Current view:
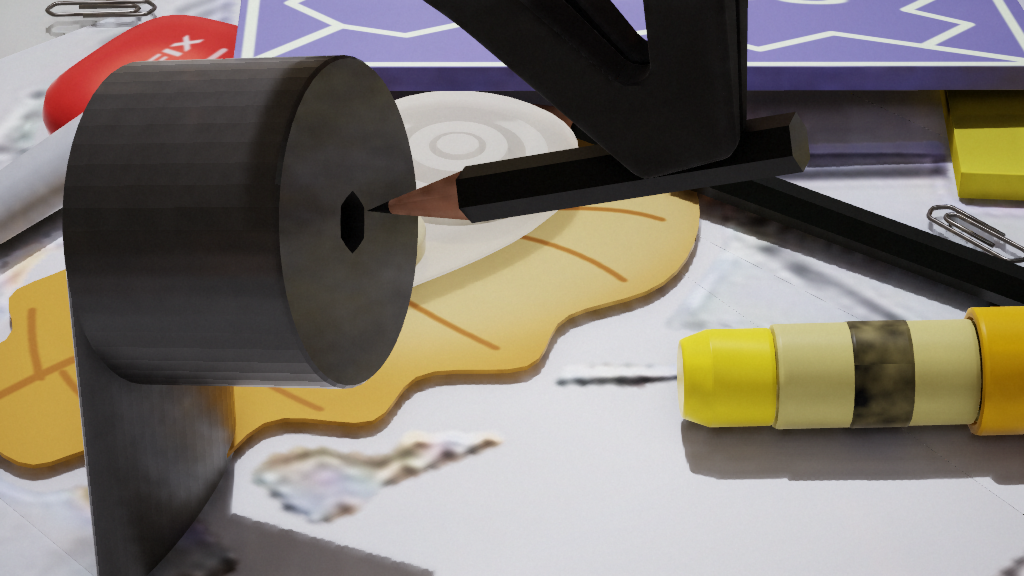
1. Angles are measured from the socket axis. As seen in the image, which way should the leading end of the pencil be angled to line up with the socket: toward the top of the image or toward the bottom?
top
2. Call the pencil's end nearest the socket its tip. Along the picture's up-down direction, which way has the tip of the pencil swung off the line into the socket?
Downward
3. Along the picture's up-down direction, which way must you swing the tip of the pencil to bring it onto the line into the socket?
Upward
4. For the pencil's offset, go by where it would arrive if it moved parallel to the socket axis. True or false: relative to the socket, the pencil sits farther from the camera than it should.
False
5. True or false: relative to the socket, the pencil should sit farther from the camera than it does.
True
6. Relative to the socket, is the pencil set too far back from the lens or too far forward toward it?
Too far forward toward the lens, 1 mm.
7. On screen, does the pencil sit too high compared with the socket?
Yes
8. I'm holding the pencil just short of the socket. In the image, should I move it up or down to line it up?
down
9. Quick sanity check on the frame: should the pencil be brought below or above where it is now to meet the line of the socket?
Below
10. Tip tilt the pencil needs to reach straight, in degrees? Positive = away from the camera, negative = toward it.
-4°
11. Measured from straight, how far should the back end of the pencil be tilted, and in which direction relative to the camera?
4°, away from the camera
